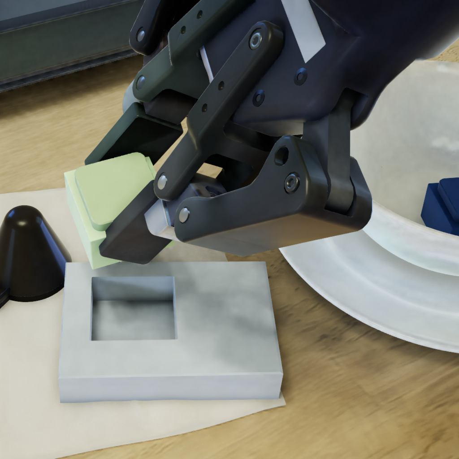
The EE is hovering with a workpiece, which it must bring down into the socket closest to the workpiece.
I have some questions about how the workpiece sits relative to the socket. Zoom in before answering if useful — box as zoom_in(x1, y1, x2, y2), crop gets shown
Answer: zoom_in(0, 120, 260, 380)
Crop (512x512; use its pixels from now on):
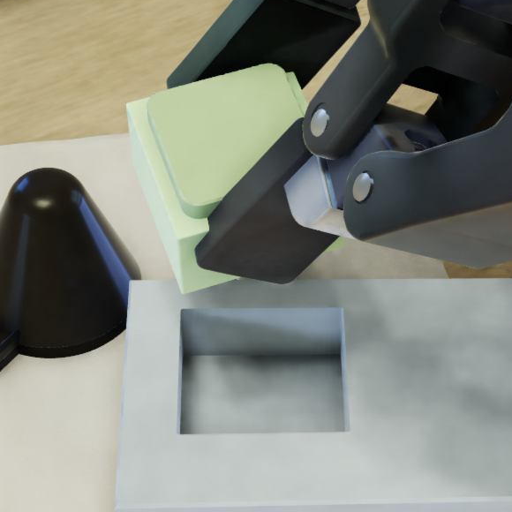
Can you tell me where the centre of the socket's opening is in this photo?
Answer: (263, 368)
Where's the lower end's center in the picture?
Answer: (236, 204)
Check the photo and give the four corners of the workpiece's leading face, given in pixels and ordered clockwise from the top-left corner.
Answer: (132, 162), (288, 119), (343, 247), (181, 295)
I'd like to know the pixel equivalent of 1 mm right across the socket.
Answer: 5.0
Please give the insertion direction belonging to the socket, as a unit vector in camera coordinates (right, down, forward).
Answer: [-0.08, 0.73, 0.68]
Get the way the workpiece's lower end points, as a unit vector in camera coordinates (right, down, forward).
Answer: [-0.08, 0.55, 0.83]
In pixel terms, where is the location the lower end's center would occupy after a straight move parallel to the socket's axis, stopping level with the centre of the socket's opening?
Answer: (237, 319)
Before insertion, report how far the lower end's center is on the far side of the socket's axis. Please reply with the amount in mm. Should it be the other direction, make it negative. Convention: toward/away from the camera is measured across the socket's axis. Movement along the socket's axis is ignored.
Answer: 13
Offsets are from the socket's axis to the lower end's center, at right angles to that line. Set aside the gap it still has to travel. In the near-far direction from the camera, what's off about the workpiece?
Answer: It's too far from the camera.
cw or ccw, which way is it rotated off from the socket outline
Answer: ccw
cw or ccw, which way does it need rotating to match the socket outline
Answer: cw
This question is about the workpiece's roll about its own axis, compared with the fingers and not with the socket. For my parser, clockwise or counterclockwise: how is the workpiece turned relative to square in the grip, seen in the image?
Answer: counterclockwise
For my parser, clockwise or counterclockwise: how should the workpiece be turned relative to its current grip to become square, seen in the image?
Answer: clockwise
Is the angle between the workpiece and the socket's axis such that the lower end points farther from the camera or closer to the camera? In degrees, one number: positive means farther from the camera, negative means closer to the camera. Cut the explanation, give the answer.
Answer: 13
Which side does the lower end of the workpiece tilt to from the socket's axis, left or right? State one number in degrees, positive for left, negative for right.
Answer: -1
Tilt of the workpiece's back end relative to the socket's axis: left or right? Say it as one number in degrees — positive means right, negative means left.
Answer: -1
